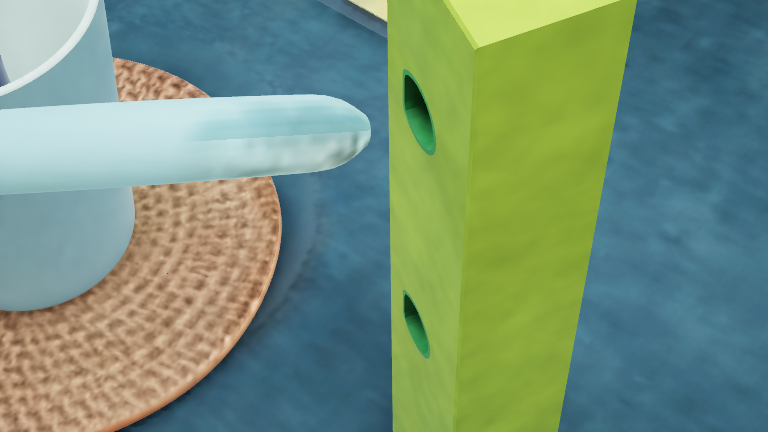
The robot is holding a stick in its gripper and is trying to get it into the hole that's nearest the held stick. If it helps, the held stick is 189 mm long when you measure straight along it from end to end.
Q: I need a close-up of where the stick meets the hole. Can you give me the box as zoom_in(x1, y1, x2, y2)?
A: zoom_in(170, 0, 530, 360)
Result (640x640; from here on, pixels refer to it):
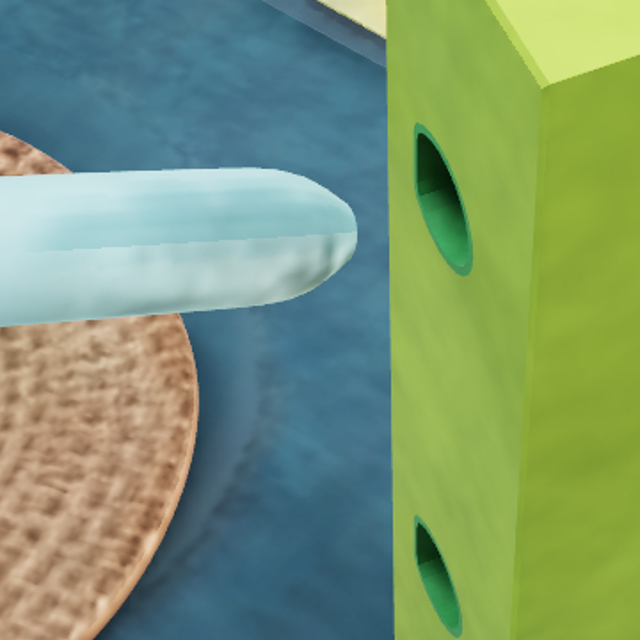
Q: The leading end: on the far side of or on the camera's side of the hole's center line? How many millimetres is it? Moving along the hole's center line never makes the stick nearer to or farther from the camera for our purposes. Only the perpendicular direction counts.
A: 0.4 mm to the far side
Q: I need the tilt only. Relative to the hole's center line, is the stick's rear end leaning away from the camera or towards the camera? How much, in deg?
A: 18° towards
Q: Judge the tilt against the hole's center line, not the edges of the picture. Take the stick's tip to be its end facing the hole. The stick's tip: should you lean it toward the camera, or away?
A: toward
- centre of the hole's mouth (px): [439, 199]
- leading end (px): [341, 231]
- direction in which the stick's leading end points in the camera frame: [0.85, -0.08, 0.52]
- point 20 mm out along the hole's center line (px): [268, 258]
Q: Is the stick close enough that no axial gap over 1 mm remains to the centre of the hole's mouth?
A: no
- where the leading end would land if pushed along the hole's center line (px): [437, 198]
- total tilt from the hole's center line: 22°
